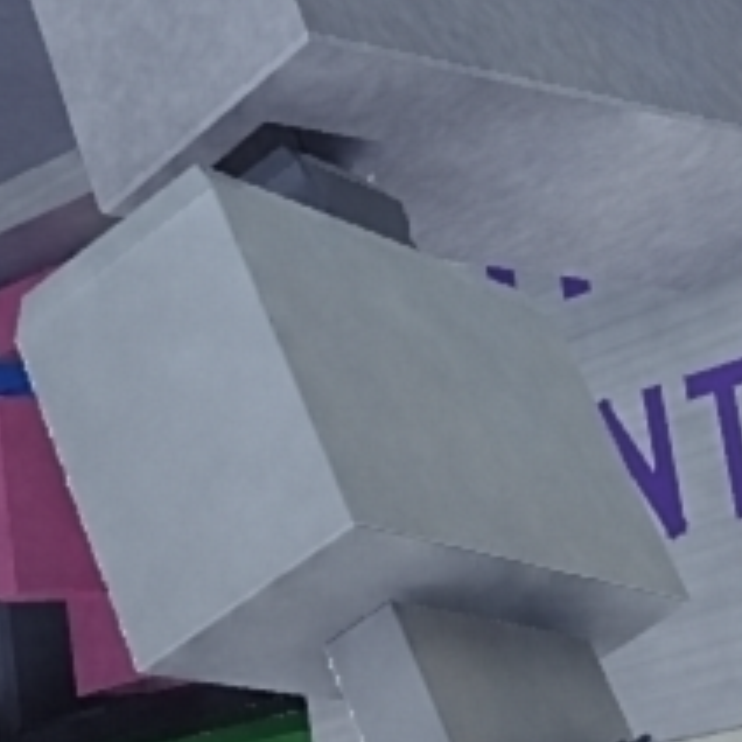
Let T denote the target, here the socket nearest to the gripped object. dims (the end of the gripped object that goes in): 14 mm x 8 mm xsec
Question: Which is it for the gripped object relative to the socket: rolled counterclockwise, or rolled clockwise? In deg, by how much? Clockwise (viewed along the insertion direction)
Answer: 11 degrees clockwise
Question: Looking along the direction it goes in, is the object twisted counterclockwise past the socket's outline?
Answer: No.
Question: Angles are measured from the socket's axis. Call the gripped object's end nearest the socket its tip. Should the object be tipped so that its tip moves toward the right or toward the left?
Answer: Its tip should move toward the right.
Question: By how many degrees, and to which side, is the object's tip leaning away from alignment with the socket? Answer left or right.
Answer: 3 degrees, left
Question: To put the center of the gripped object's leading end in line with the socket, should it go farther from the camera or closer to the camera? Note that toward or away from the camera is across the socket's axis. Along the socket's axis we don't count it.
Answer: Farther
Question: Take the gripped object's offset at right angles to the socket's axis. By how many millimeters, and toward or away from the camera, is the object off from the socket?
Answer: 5.7 mm toward the camera.
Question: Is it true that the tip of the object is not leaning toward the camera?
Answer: Yes
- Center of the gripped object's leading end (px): (298, 178)
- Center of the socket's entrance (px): (296, 168)
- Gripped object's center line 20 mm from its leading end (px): (395, 395)
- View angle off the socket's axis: 64 degrees
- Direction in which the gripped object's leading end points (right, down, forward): [-0.38, -0.80, 0.47]
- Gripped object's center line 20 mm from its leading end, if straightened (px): (383, 407)
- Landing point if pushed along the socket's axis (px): (284, 138)
